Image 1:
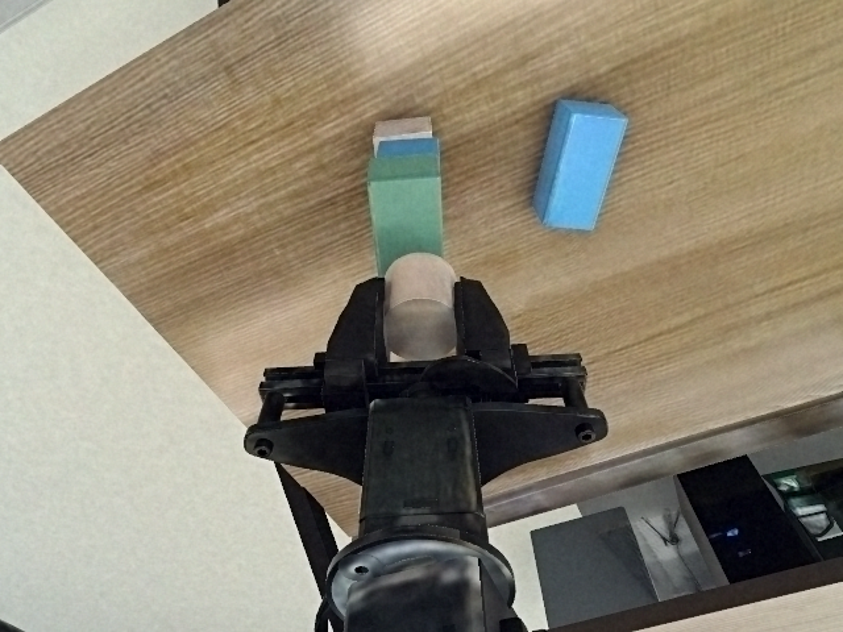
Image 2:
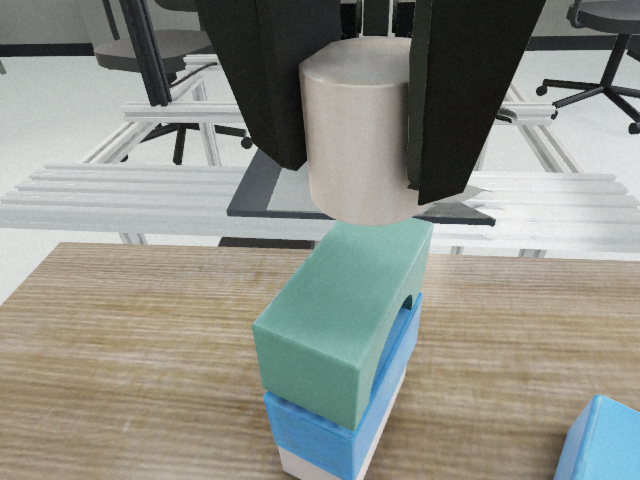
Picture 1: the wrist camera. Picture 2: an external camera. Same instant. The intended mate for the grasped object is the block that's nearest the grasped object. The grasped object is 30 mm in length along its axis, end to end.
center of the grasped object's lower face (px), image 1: x=420, y=283
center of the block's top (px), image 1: x=409, y=247
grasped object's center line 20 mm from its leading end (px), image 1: x=420, y=314
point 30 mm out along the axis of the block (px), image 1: x=408, y=282
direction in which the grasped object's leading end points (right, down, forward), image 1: [-0.01, -0.61, 0.79]
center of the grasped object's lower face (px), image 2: x=370, y=189
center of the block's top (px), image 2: x=354, y=266
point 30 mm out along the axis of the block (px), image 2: x=355, y=174
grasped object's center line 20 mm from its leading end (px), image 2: x=371, y=108
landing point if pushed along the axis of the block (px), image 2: x=366, y=274
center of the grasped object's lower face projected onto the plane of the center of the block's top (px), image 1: x=419, y=250
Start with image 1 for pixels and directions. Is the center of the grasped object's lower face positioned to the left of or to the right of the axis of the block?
right
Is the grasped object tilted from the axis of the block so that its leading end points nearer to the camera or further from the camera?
nearer
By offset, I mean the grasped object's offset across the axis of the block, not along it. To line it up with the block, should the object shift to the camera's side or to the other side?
the camera's side
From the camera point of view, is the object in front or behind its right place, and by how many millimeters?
Behind, 1.4 mm
